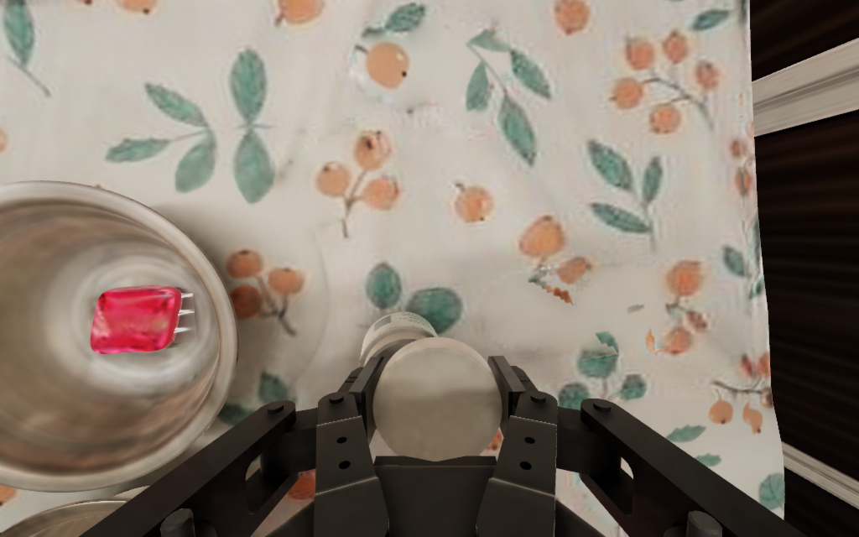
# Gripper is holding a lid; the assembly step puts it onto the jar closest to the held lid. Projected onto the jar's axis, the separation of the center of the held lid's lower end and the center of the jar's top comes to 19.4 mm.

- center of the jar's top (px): (406, 381)
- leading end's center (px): (437, 394)
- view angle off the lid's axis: 29 degrees
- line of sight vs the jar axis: 26 degrees
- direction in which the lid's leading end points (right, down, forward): [0.03, -0.12, 0.99]
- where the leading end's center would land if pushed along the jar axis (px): (430, 374)

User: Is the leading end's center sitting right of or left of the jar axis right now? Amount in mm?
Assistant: 12.3 mm right

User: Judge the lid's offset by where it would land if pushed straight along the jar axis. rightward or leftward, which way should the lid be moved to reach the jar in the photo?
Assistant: leftward

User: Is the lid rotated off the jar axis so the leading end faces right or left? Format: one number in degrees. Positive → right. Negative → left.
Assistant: +10
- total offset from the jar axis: 12.3 mm
